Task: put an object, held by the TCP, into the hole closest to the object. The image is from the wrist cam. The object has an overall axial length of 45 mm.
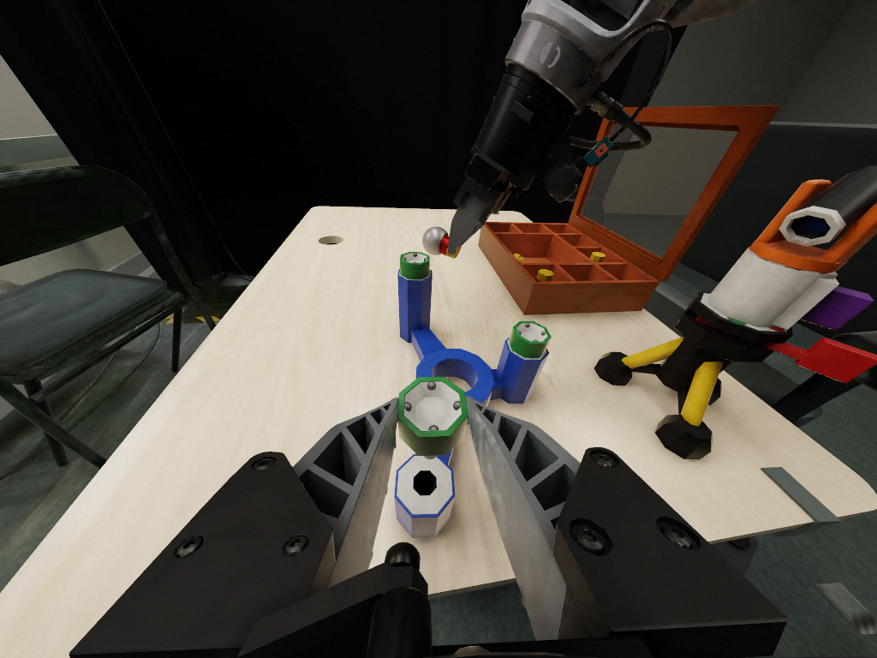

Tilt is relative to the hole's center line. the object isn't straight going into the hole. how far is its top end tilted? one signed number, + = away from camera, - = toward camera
-2°

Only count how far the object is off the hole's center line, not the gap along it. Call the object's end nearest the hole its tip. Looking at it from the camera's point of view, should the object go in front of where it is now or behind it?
front

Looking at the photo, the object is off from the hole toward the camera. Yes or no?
No

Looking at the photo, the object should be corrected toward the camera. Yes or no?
Yes

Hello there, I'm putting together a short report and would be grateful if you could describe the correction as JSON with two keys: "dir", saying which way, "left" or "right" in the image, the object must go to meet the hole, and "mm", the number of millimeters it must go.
{"dir": "left", "mm": 2}

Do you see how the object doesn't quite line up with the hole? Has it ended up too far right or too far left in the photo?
It's ended up too far right.
